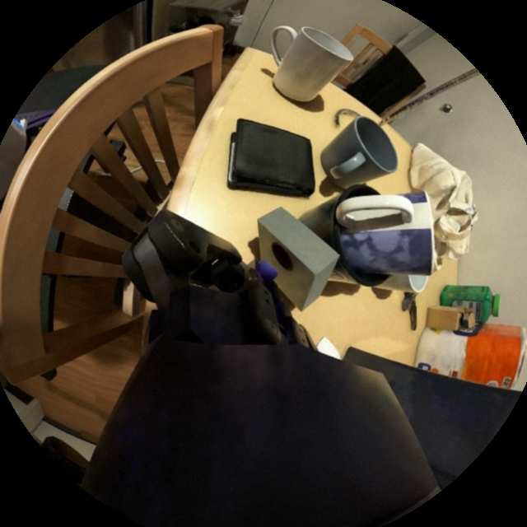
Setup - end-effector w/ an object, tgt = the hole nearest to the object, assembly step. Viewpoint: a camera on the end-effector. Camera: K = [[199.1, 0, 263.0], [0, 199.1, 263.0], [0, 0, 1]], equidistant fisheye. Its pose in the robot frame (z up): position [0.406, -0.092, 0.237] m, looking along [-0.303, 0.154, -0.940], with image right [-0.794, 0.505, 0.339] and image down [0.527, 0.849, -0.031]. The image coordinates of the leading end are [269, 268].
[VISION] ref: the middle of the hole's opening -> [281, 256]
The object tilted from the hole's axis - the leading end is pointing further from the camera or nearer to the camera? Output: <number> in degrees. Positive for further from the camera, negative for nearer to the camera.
4.7
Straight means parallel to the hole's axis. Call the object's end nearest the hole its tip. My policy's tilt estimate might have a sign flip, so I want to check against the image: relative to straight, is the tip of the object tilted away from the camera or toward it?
The tip is tilted away from the camera.
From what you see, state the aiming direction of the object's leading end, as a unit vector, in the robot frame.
[-0.98, -0.17, -0.12]
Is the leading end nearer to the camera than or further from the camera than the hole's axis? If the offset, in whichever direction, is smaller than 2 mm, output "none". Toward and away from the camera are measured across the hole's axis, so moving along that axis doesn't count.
Further
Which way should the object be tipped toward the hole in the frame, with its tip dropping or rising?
dropping
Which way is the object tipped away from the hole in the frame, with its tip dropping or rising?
rising
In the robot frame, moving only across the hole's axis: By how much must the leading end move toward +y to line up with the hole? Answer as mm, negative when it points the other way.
-3
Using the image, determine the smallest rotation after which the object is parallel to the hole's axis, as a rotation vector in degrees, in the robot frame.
[0, 7, -10]
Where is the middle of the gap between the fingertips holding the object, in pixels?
[256, 279]
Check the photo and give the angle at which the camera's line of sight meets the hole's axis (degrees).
66.9°
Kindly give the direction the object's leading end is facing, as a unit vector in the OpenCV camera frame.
[0.65, -0.66, 0.38]
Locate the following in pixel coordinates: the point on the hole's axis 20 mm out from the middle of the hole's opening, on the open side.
[262, 269]
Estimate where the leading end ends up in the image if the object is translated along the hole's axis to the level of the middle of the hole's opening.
[280, 260]
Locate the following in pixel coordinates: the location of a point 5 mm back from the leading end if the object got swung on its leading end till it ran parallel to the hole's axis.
[264, 271]
